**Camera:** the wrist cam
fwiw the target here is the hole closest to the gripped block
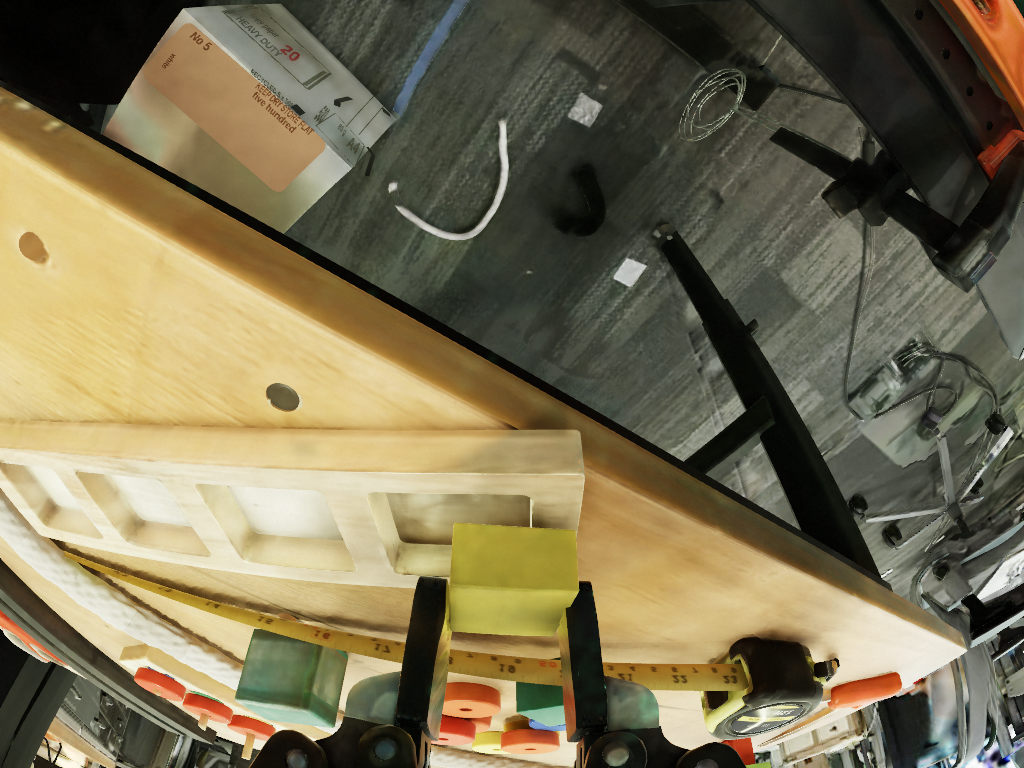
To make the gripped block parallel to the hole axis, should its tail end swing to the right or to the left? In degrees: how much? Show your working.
Leading end at [508, 556]
10 mm back along its center line: [508, 592]
If it were straight, that would be at [508, 590]
The difference has a component of 0.3 px to the right
At about 4.14 px/mm, that's 0.3 / 4.14 = 0.1 mm
Its tail end leans asin(0.1 / 10) = 1° that way, so its leading end points to the left
Answer: Left, 1 degree

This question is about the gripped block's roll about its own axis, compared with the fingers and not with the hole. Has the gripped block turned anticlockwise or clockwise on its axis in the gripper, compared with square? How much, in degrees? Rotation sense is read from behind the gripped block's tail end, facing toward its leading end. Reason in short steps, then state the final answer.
Across its leading end, its midline runs from [452, 552] to [563, 558]
Square in the fingers, that would run from [452, 555] to [564, 556]
So it's rolled about 6° clockwise
Answer: Clockwise, 6 degrees

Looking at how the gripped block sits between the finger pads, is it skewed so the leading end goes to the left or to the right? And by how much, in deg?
Left, 1 degree

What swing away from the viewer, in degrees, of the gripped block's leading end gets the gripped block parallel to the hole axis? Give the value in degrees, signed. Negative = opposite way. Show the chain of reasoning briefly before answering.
If it were straight, the gripped block would be seen about 57° from end-on
It's seen about 63° from end-on
Its tail end leans 63 - 57 = 6° away from the viewer, so its leading end points toward the viewer
Answer: 6

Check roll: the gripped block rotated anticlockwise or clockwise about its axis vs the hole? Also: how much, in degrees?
Clockwise, 7 degrees

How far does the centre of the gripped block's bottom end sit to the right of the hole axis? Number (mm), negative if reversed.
13.8

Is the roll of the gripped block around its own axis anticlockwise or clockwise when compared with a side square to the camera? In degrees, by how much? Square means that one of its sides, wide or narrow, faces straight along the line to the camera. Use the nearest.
Clockwise, 5 degrees

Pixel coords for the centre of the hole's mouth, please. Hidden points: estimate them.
[455, 539]

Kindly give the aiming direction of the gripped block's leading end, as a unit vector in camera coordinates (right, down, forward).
[0.01, -0.70, 0.71]

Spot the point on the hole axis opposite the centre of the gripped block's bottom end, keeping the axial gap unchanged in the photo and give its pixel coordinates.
[453, 554]

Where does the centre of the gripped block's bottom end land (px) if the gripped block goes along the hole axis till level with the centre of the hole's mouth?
[508, 541]

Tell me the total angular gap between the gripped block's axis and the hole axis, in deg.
6 degrees
